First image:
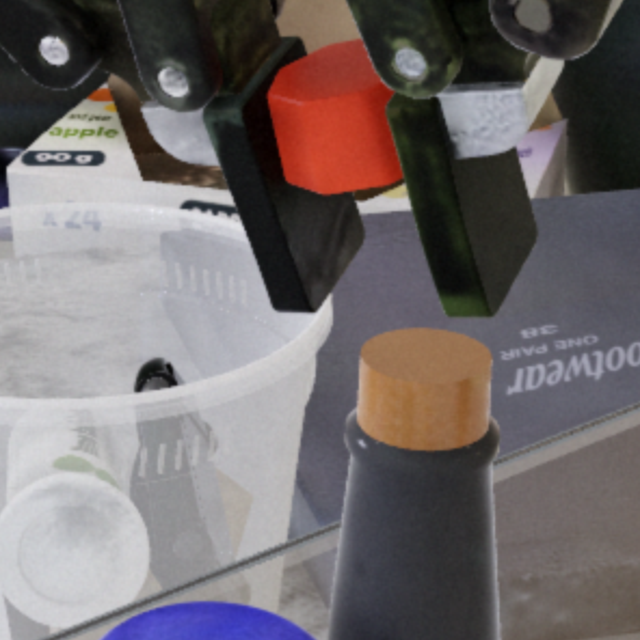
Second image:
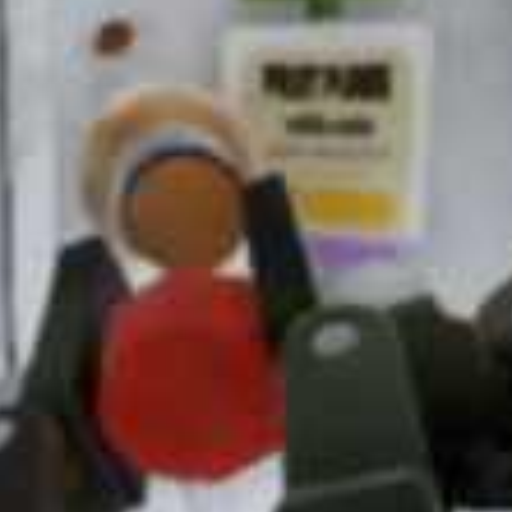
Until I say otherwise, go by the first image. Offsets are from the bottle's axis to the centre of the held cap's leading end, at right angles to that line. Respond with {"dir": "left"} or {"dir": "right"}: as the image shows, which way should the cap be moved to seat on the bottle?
{"dir": "right"}

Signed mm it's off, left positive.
9.9 mm

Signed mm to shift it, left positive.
-9.9 mm

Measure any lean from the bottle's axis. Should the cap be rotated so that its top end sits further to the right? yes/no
yes

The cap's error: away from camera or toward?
Toward the camera.

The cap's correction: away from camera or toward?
Away from the camera.

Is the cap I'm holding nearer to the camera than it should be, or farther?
It's nearer than it should be.

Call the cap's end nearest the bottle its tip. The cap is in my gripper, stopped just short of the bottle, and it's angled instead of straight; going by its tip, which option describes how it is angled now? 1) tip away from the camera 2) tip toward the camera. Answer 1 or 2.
1

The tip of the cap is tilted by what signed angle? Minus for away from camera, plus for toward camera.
-4°
